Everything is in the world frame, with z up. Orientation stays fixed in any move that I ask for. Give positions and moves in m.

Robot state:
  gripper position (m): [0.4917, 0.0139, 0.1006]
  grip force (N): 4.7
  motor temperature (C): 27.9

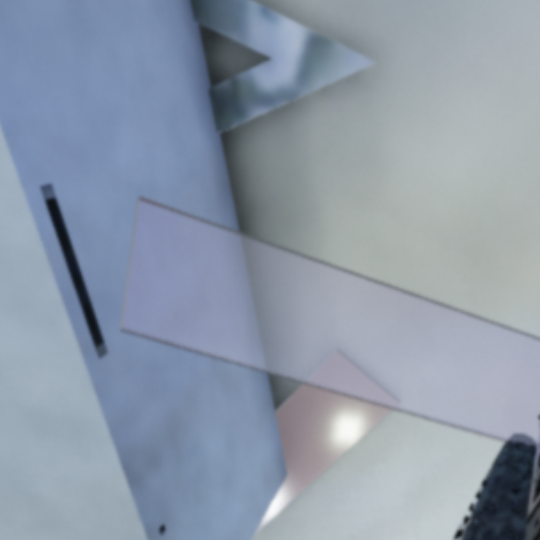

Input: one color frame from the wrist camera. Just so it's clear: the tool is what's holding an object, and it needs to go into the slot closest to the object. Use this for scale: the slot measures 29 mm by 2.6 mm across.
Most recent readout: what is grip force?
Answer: 4.7 N
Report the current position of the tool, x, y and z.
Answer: [0.4917, 0.0139, 0.1006]
